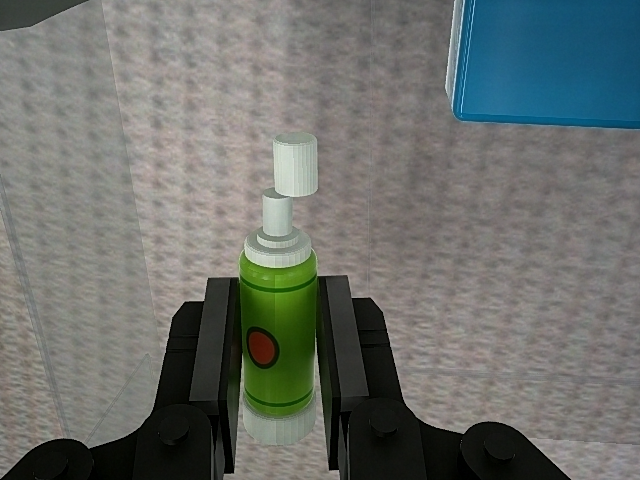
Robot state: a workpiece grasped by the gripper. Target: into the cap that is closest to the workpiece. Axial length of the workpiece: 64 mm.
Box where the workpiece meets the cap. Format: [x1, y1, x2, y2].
[200, 150, 380, 330]
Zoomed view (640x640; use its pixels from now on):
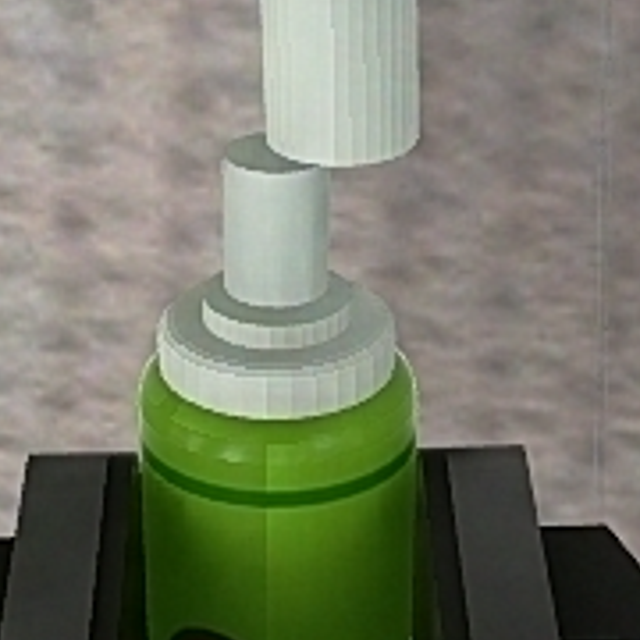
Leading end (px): [276, 151]
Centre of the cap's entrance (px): [342, 136]
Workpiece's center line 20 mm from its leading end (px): [278, 440]
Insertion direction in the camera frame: [-0.01, -0.89, -0.45]
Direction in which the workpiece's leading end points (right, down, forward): [0.02, -0.89, -0.46]

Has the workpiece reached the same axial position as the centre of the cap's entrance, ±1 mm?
Yes
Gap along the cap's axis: 0.2 mm
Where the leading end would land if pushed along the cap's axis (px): [276, 148]
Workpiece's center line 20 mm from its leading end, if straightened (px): [287, 442]

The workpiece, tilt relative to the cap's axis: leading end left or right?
Right

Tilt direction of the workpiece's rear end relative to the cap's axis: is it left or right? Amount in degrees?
1.6° left
